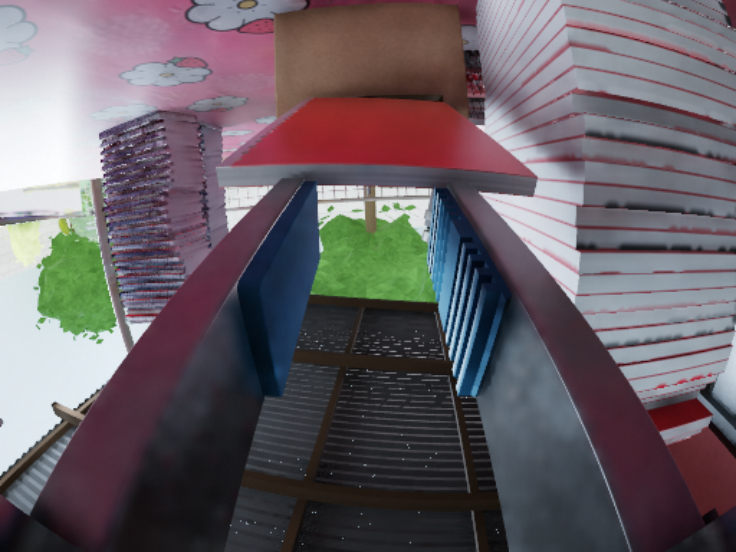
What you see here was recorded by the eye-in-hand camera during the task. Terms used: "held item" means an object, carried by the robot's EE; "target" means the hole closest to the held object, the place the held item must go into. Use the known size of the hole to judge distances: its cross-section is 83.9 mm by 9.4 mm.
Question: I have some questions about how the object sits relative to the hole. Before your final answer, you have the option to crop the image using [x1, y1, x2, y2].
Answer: [260, 0, 530, 270]
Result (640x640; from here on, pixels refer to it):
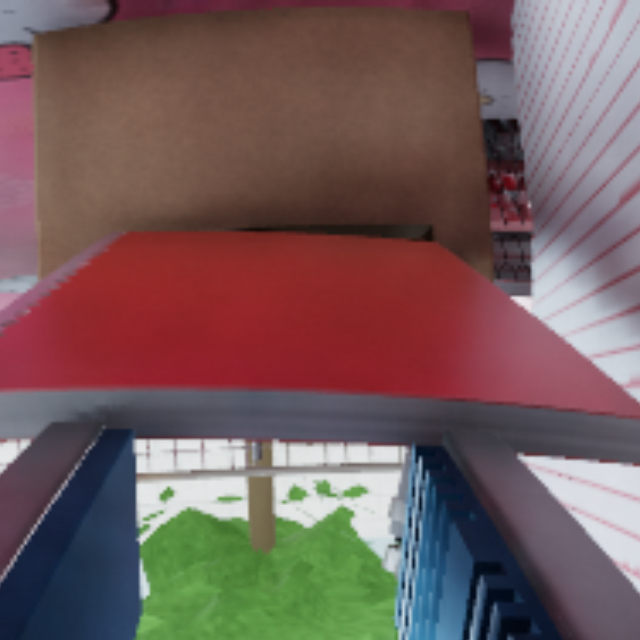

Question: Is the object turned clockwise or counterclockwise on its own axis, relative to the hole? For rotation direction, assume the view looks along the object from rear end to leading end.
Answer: Clockwise

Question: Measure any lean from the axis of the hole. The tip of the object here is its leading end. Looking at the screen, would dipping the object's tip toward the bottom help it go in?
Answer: Yes

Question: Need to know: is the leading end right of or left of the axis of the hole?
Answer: Right

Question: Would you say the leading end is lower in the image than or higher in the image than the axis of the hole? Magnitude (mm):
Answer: Lower, 0.5 mm
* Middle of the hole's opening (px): [266, 244]
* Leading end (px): [273, 243]
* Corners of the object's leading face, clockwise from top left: [109, 232], [436, 242], [434, 264], [109, 254]
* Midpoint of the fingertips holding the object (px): [271, 526]
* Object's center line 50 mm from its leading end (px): [274, 278]
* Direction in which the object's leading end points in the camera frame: [0.01, -0.59, 0.81]
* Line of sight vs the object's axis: 7.7°

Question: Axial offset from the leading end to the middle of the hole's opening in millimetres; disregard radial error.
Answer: Hard to tell from nearly end-on: probably 0 to 22 mm. A side view would settle it.
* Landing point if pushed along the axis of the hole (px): [273, 246]
